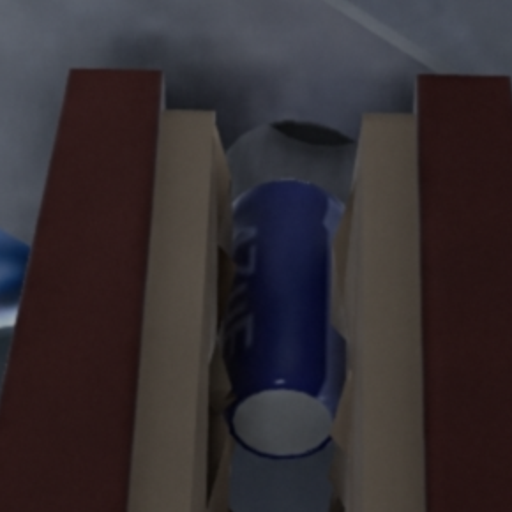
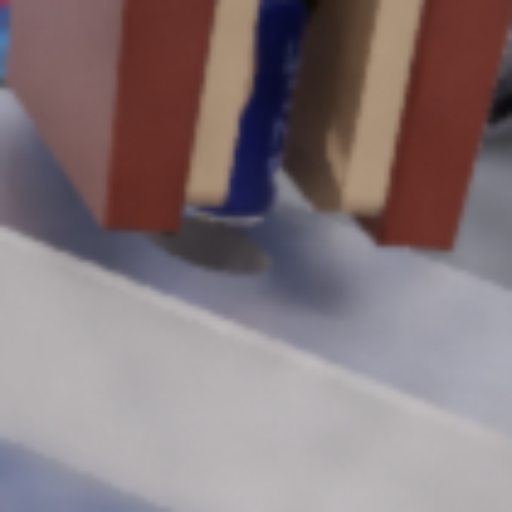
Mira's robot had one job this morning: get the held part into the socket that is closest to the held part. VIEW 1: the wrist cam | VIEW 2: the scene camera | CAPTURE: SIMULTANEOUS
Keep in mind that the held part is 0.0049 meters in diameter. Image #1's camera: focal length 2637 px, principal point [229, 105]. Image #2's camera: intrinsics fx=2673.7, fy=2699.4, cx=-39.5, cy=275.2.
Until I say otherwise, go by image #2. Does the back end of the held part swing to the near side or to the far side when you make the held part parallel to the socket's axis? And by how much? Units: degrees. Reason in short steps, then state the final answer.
If it were straight, the held part would be seen about 71° from end-on
It's seen about 72° from end-on
Its back end leans 72 - 71 = 1° to the far side, so its leading end points to the near side
=> Near side, 1 degree
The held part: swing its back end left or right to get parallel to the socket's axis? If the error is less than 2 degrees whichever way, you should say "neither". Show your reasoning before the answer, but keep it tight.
Leading end at [221, 208]
10 mm back along its center line: [255, 6]
If it were straight, that would be at [283, 14]
The difference has a component of 29.5 px left
At about 21.4 px/mm, that's 29.5 / 21.4 = 1.4 mm
Its back end leans asin(1.4 / 10) = 8° that way, so its leading end points right
=> Right
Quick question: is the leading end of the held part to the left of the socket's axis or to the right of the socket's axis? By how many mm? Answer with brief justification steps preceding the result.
Leading end at [221, 208], socket at [205, 243]
Gap along the axis ≈ 1.9 mm
Pushed straight in, it lands at [210, 243]
Its miss has a component of 4.0 px right
Scale that way ≈ 20.72 px/mm
Offset = 4.0 / 20.72 = 0.2 mm
=> Right, 0.2 mm
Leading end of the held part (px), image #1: [288, 215]
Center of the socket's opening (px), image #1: [300, 184]
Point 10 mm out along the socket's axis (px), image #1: [263, 354]
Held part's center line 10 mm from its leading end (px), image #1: [283, 404]
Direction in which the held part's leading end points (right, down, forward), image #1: [0.04, -0.67, 0.74]
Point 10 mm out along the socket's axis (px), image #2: [267, 51]
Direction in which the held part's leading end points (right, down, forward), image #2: [-0.13, 0.93, 0.34]
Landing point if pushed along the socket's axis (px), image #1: [294, 185]
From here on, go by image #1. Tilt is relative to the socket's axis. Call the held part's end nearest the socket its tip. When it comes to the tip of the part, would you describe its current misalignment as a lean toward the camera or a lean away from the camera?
Toward
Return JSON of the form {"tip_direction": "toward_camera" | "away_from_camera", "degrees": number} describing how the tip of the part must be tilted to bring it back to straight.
{"tip_direction": "away_from_camera", "degrees": 3}
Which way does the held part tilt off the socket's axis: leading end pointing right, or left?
Left
